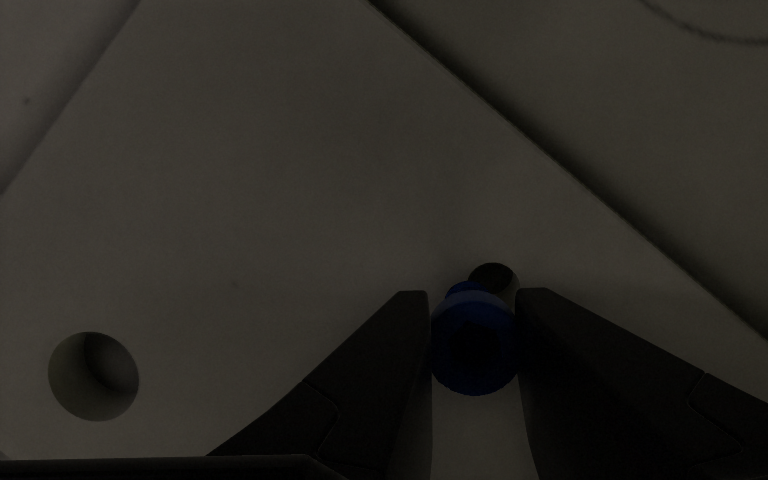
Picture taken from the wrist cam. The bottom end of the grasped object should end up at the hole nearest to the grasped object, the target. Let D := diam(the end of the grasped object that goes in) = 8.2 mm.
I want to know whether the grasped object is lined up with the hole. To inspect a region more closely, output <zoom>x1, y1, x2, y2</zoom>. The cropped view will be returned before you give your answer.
<zoom>380, 230, 540, 390</zoom>
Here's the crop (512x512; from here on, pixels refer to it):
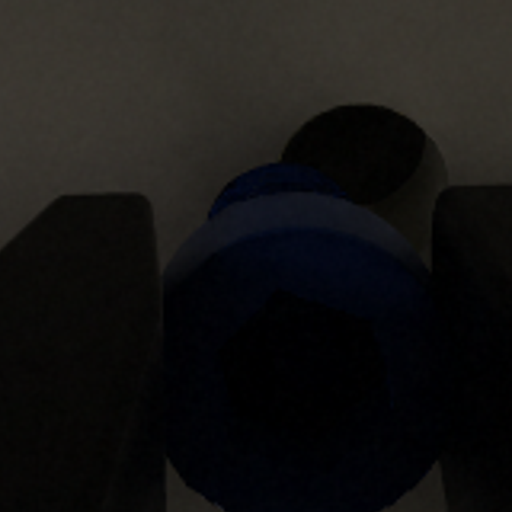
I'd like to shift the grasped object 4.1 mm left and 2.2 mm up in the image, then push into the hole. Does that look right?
Not yet. That move goes the wrong way. Tilt the grasped object's rear end 3 degrees down in the image, pivoting on its leading end. Move the grasped object 4.1 mm right and 2.2 mm up in the image. Then guide it straight in.
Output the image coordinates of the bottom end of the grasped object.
[282, 237]
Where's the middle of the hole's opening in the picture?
[360, 189]
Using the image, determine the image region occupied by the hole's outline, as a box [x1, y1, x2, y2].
[275, 106, 446, 272]
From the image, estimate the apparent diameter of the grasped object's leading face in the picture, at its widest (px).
160 px
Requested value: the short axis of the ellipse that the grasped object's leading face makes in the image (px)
154 px
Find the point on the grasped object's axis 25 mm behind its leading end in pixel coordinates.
[299, 362]
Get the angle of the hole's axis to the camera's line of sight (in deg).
14 degrees
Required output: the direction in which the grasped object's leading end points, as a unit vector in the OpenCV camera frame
[0.08, -0.13, 0.99]
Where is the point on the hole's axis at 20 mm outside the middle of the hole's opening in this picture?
[384, 294]
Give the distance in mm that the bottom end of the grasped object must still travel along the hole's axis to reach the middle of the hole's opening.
Unclear when looking along the axis: about 0 to 5 mm. A look from the side would help.
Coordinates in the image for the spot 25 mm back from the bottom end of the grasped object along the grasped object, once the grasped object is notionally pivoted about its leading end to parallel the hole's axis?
[295, 388]
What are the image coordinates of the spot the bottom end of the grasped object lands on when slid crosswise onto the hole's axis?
[362, 198]
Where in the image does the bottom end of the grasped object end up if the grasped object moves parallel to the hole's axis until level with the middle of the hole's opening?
[282, 227]
